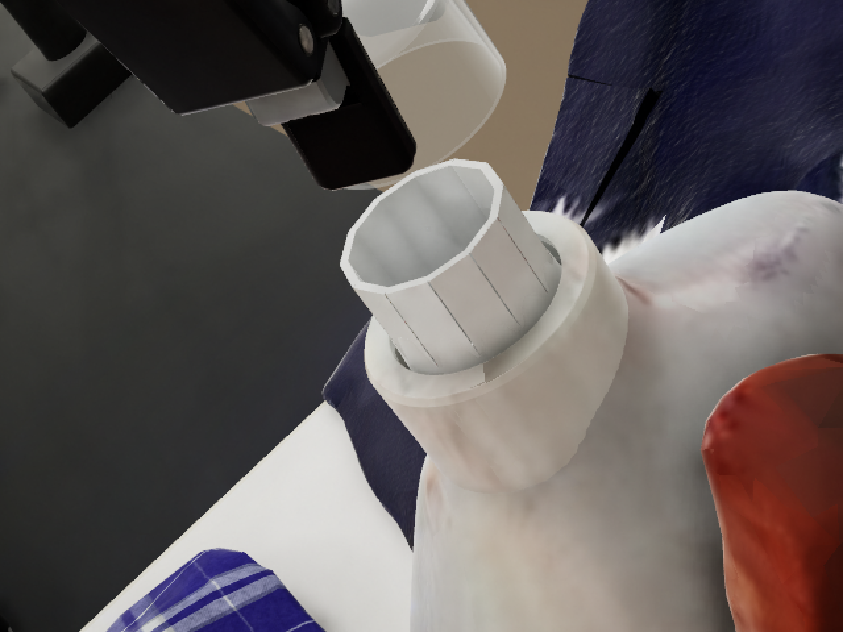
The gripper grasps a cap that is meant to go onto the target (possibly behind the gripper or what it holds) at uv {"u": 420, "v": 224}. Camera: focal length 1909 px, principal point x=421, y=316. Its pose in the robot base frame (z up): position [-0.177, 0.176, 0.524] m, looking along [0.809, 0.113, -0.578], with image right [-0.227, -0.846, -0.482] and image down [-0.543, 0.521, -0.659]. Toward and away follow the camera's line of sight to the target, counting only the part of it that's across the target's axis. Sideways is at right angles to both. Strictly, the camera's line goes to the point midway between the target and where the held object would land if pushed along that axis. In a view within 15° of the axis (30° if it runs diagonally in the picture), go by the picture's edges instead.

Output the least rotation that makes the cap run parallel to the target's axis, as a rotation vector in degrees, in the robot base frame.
[-1, 2, 0]
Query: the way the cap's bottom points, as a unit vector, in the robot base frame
[0.04, 0.02, -1.00]
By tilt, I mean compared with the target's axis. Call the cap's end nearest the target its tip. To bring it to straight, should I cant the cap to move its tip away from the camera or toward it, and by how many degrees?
Tip toward the camera, 2°
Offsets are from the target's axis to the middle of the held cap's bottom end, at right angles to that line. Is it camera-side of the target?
No.
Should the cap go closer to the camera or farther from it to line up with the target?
Closer
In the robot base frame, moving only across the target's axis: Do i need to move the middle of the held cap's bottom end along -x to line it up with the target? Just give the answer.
Yes
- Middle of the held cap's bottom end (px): x=408, y=112
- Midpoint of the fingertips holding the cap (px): x=389, y=103
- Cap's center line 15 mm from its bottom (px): x=375, y=60
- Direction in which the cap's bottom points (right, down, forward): [0.45, 0.65, 0.61]
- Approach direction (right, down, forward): [0.48, 0.66, 0.58]
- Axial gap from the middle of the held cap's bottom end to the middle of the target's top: 19.4 mm
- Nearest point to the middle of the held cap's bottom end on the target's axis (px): x=375, y=160
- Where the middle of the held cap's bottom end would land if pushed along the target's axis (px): x=451, y=176
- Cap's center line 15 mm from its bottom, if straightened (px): x=373, y=60
